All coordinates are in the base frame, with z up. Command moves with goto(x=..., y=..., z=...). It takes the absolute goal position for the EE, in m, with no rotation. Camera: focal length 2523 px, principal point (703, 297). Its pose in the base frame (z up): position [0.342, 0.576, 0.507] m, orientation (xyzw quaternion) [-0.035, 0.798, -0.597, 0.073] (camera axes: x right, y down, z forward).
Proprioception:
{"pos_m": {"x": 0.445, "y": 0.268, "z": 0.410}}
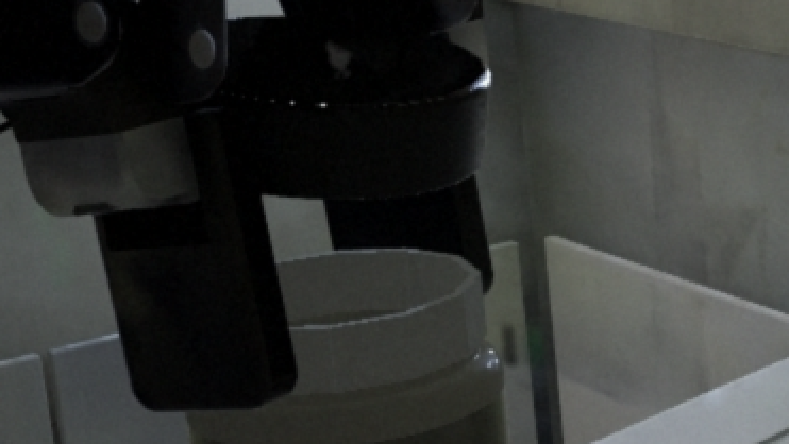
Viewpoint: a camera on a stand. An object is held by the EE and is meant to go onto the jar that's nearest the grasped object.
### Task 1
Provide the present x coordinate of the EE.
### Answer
0.445 m
